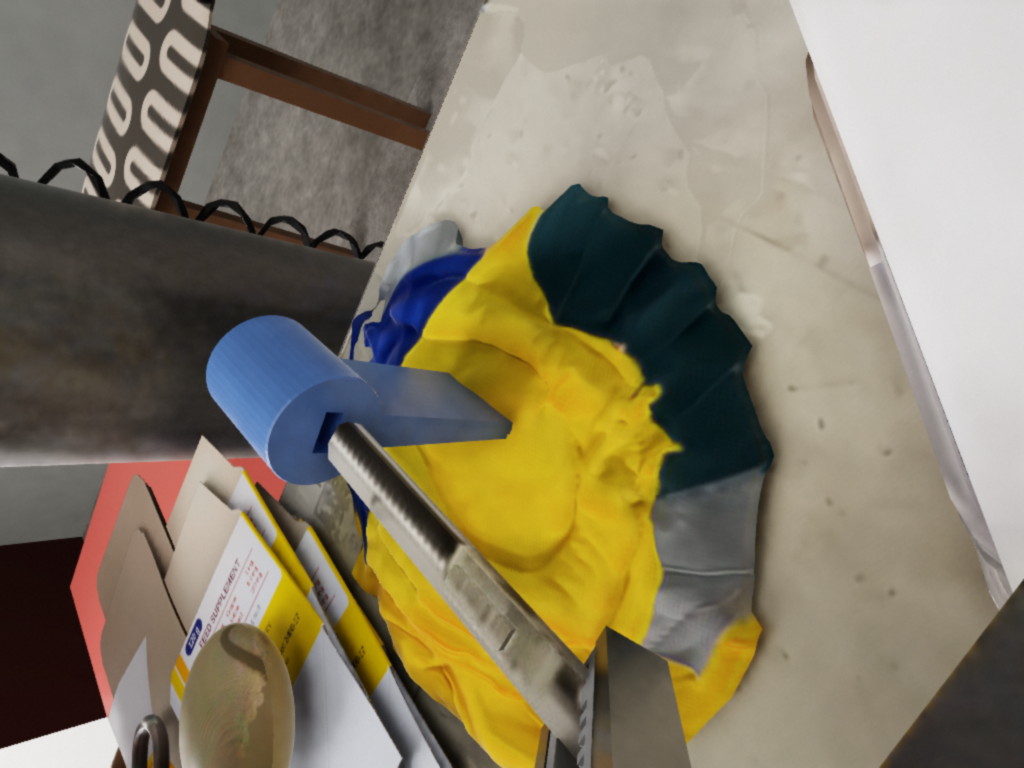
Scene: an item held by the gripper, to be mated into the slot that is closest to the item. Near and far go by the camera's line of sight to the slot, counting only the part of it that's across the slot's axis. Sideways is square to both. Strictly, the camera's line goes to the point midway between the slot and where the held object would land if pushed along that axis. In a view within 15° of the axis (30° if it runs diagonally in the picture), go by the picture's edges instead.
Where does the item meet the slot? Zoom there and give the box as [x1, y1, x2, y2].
[240, 370, 400, 530]
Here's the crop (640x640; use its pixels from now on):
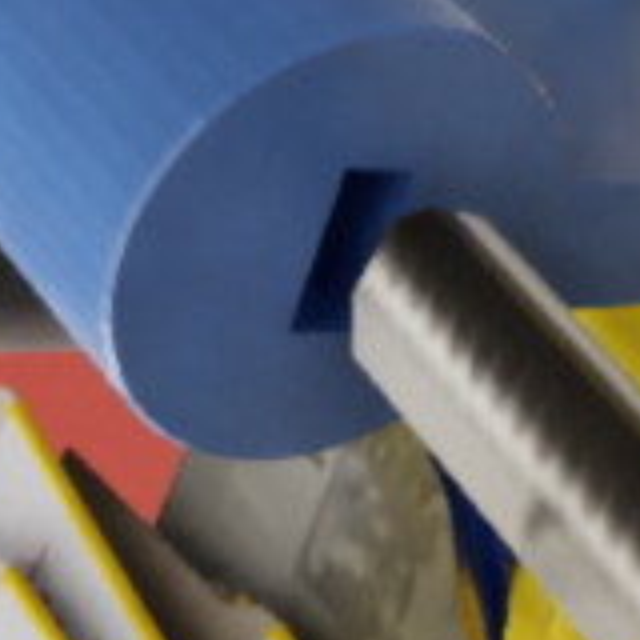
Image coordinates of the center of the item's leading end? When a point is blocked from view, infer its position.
(398, 262)
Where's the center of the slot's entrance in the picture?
(350, 251)
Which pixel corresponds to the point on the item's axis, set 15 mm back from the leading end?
(520, 402)
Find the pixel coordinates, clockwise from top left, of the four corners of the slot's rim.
(345, 169), (414, 170), (355, 331), (287, 333)
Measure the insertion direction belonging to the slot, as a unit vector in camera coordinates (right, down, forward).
[-0.66, -0.47, 0.59]
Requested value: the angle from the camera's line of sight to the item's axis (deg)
44
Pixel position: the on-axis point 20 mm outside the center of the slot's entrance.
(531, 438)
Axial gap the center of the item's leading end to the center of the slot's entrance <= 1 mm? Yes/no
Yes
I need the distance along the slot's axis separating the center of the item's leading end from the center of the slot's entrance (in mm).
1
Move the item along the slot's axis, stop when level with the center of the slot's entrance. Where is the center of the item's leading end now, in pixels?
(391, 255)
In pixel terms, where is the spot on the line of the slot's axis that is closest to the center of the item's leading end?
(357, 259)
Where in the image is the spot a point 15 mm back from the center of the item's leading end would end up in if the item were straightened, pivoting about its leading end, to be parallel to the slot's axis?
(532, 399)
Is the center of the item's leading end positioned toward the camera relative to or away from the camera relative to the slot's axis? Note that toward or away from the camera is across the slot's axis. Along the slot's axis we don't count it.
Away
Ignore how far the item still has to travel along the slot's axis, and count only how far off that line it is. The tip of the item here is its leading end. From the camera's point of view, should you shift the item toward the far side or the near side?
The near side
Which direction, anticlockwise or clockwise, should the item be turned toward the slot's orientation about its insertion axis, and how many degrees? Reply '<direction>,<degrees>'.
anticlockwise,8
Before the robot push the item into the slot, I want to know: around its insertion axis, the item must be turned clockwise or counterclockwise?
Counterclockwise
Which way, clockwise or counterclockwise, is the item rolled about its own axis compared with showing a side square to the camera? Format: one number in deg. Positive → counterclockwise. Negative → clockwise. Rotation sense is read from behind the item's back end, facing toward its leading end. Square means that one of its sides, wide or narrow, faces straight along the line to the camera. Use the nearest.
30
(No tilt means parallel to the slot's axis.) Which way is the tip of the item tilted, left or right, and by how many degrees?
Right, 2 degrees
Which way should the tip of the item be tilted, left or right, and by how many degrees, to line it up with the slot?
Left, 2 degrees
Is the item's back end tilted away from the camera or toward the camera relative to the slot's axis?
Toward
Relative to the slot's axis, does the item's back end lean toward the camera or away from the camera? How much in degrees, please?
2° toward
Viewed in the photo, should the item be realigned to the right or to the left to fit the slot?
Left
